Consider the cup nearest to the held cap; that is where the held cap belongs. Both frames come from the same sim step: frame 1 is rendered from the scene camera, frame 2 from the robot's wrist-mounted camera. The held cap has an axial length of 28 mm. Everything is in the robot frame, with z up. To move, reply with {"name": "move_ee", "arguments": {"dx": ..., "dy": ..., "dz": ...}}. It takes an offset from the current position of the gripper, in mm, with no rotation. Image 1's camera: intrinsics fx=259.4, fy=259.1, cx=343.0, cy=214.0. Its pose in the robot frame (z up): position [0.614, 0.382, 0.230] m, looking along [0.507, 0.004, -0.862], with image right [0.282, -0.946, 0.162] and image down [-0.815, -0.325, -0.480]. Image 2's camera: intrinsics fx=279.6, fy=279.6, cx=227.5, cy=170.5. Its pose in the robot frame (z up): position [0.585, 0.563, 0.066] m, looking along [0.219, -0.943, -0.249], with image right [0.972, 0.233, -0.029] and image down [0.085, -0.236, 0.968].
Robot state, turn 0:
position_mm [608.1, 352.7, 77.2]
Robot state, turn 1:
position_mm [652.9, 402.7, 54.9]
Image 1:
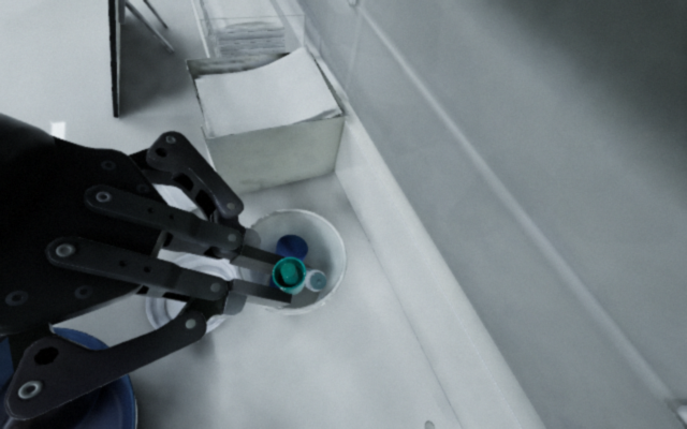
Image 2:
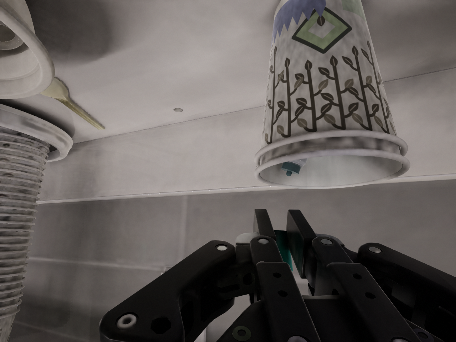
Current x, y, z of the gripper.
[652.9, 402.7, 54.9]
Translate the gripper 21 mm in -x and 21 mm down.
{"name": "move_ee", "arguments": {"dx": -21.0, "dy": 0.0, "dz": -21.0}}
